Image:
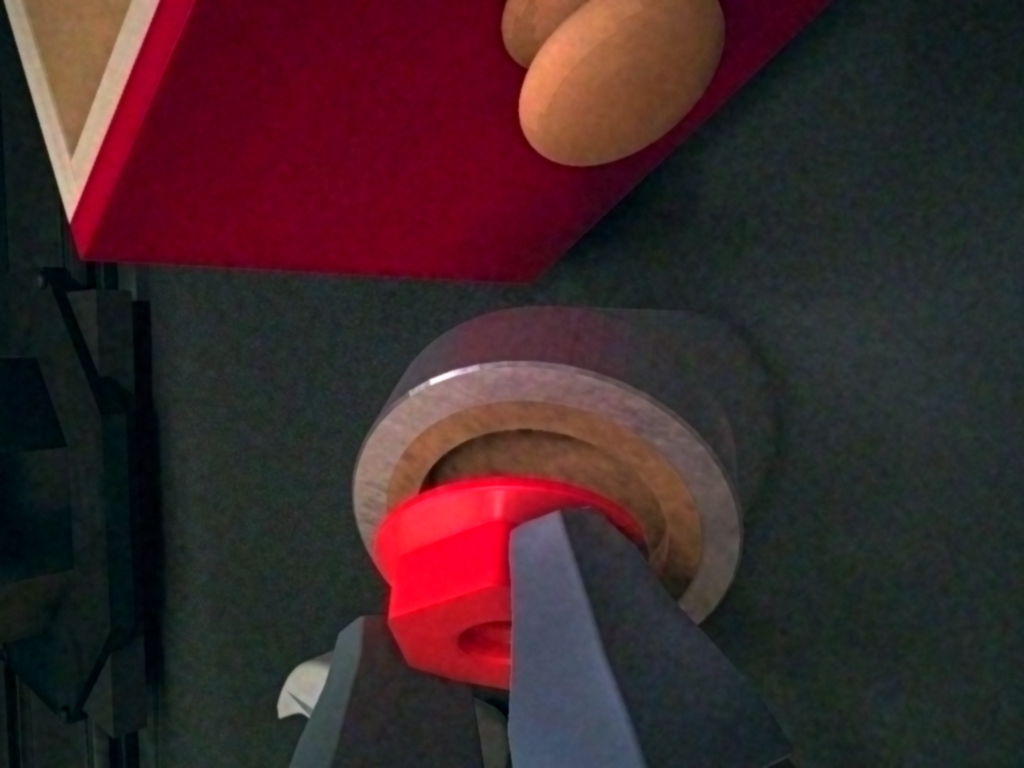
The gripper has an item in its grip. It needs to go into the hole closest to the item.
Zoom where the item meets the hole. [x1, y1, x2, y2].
[210, 198, 780, 768]
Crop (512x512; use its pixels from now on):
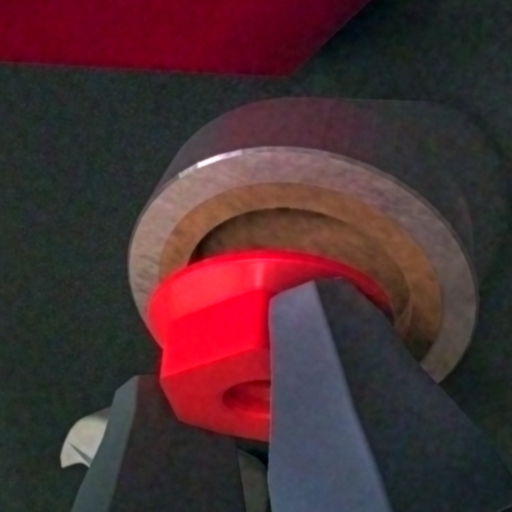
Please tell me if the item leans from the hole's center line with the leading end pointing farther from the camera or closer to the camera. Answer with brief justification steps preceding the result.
If it were straight, the item would be seen about 45° from end-on
It's seen about 61° from end-on
Its rear end leans 61 - 45 = 16° farther from the camera, so its leading end points closer to the camera
Answer: closer
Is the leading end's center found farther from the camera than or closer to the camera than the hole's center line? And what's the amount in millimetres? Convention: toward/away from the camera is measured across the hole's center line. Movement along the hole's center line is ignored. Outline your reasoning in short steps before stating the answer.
Leading end at [270, 318], hole at [295, 302]
Gap along the axis ≈ 16.7 mm
Pushed straight in, it lands at [289, 249]
Its miss has a component of 50.0 px closer to the camera
Scale that way ≈ 4.39 px/mm
Offset = 50.0 / 4.39 = 11.4 mm
Answer: 11.4 mm closer
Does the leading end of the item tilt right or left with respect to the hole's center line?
left
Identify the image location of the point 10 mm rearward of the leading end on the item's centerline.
[269, 383]
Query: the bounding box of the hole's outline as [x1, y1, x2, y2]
[185, 207, 411, 382]
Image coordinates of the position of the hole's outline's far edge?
[275, 377]
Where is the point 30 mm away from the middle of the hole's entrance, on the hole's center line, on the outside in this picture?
[261, 448]
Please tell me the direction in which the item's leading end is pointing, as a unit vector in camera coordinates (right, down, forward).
[0.02, -0.74, 0.67]
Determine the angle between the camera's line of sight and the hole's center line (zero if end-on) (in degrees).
43
